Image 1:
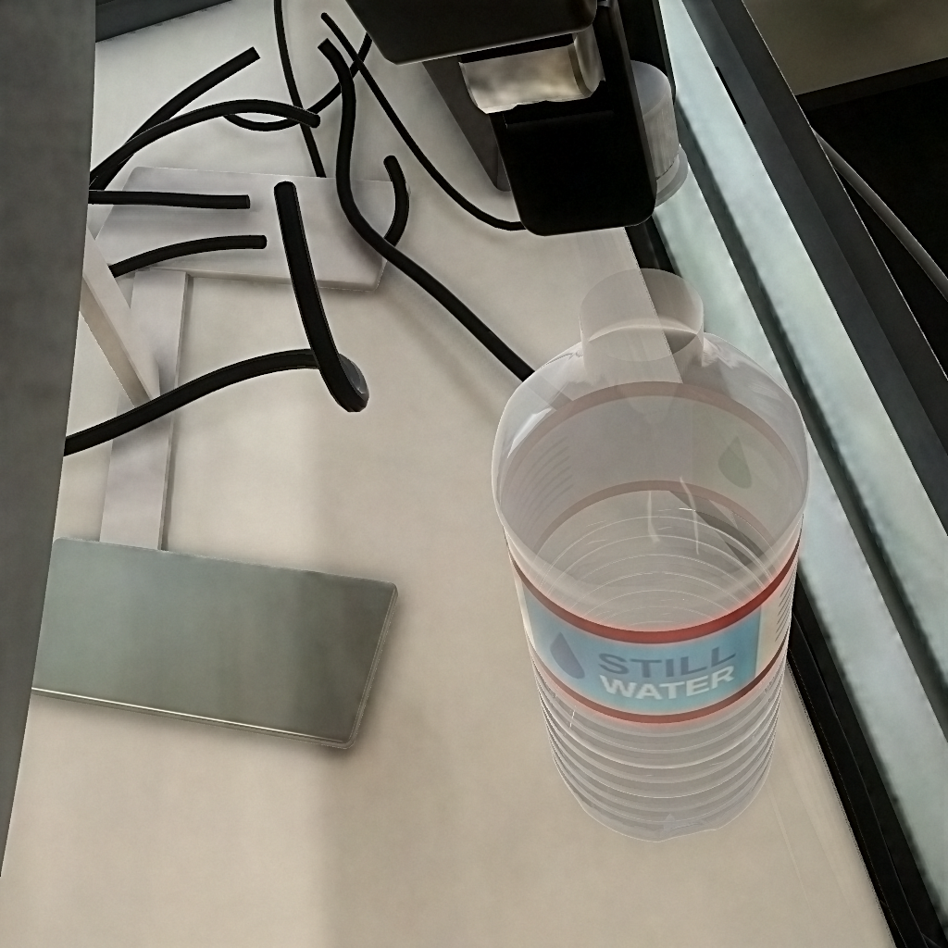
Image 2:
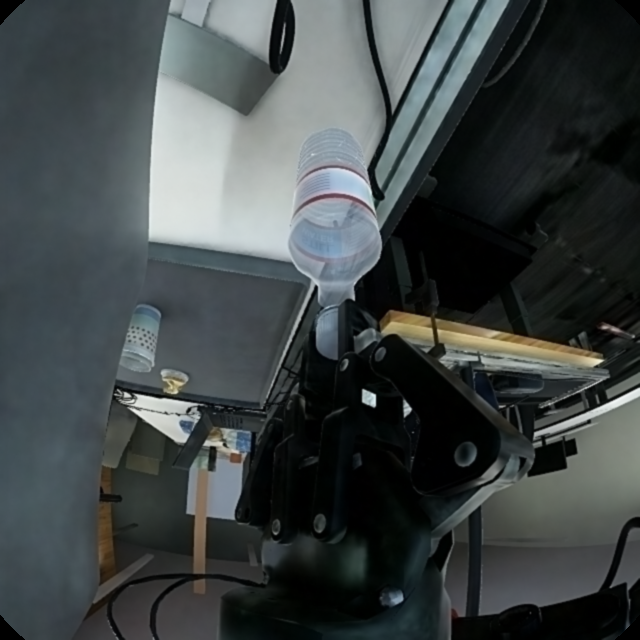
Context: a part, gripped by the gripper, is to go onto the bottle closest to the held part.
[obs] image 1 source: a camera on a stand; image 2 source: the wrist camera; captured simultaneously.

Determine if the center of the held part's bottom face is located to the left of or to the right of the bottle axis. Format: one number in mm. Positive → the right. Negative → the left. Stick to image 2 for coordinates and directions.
1.7
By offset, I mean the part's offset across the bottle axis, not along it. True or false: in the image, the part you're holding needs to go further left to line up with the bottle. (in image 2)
True
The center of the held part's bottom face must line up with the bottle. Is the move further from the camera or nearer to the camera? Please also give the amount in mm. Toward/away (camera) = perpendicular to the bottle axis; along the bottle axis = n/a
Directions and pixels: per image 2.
11.1 mm further
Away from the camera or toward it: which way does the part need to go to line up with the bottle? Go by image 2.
away
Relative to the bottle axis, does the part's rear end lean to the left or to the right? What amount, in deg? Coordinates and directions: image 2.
1° right
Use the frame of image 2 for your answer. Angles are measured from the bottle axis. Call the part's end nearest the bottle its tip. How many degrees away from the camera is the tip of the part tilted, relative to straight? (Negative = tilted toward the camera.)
13°
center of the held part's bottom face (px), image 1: (608, 182)
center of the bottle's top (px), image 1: (643, 356)
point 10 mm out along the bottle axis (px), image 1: (641, 321)
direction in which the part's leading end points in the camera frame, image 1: [0.24, 0.72, 0.66]
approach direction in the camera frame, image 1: [0.14, 0.57, 0.81]
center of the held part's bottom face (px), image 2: (340, 322)
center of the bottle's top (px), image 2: (336, 284)
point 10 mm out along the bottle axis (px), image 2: (336, 297)
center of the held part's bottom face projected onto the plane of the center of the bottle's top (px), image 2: (338, 273)
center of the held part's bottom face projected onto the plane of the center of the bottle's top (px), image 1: (617, 317)
